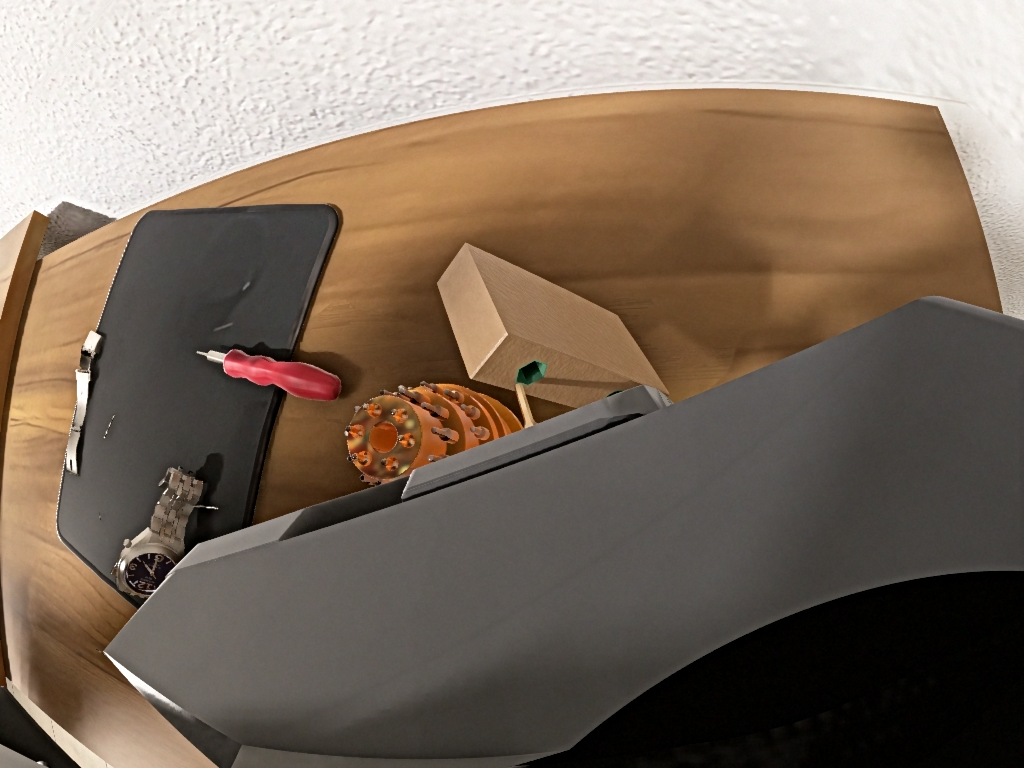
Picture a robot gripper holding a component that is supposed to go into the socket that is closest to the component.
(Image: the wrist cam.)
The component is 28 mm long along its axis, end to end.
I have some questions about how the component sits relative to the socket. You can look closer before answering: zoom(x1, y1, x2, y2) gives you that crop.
zoom(470, 350, 570, 450)
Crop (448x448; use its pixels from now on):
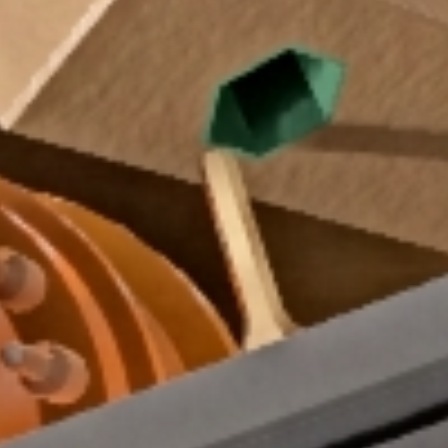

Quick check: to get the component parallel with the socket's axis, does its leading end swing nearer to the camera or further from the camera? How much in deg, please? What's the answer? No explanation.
Further, 20 deg

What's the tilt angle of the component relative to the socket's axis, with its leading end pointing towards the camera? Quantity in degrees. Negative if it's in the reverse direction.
20

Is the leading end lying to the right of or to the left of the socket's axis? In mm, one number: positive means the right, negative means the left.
-4

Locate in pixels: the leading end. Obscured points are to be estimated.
[212, 149]

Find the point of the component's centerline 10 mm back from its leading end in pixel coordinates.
[267, 329]

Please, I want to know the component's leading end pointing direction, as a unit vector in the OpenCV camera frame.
[-0.28, -0.91, 0.31]

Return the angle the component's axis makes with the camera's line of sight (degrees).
72 deg

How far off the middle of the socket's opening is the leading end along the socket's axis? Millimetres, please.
1 mm

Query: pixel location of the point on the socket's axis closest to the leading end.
[283, 122]

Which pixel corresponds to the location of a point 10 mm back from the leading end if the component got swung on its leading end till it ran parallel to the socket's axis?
[276, 296]

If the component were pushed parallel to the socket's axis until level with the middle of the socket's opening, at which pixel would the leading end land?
[204, 130]

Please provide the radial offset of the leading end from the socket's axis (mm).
4 mm
